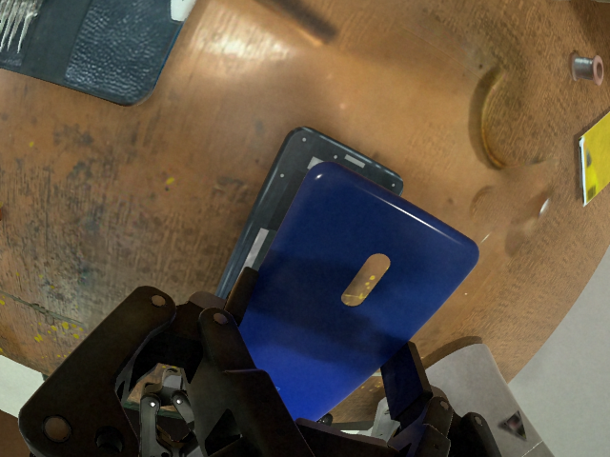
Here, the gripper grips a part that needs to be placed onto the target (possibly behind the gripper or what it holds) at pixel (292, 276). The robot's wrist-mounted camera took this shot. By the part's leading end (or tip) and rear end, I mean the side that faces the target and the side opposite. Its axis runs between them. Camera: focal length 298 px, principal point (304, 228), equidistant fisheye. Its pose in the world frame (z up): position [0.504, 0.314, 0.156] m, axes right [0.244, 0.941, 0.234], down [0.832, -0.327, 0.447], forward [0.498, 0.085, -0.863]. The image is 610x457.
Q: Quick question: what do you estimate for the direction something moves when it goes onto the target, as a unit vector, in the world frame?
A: [0.00, 0.00, -1.00]
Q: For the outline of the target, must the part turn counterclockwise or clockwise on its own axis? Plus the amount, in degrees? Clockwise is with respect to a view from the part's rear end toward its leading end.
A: Clockwise, 1°
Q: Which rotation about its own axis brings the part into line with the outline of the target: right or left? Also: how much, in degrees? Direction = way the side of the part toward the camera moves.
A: Right, 1°
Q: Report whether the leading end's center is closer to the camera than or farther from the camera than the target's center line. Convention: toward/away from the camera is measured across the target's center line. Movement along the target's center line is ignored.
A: Farther
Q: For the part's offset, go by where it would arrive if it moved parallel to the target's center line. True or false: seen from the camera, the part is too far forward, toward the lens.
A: False
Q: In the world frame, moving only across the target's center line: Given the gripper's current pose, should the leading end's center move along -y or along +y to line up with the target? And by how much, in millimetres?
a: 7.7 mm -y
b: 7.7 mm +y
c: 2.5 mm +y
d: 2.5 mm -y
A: c
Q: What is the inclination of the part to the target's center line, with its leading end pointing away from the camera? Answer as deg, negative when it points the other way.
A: +7
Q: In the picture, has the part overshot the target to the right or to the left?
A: It has overshot to the left.
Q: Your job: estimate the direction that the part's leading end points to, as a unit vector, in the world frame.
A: [0.12, 0.33, -0.94]
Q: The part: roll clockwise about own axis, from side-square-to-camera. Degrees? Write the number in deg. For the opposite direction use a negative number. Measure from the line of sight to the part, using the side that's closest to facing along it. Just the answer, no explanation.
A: +21
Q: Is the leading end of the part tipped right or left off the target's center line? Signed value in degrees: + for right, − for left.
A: +19
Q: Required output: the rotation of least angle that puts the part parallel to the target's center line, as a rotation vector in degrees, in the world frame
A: [-19, 7, 0]
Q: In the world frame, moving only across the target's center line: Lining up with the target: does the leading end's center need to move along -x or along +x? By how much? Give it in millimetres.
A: -x, 3.2 mm
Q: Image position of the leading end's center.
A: (311, 344)
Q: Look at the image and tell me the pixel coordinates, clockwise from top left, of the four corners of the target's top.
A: (296, 119), (411, 181), (291, 366), (194, 349)
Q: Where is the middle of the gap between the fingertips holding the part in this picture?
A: (325, 313)
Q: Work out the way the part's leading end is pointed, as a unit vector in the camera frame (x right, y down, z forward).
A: [0.12, -0.43, 0.89]
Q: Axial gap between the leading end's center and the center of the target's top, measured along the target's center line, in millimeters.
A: 53.8 mm
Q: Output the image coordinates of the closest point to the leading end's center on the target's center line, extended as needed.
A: (314, 338)
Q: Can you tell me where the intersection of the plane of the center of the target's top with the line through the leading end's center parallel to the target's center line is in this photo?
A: (290, 281)
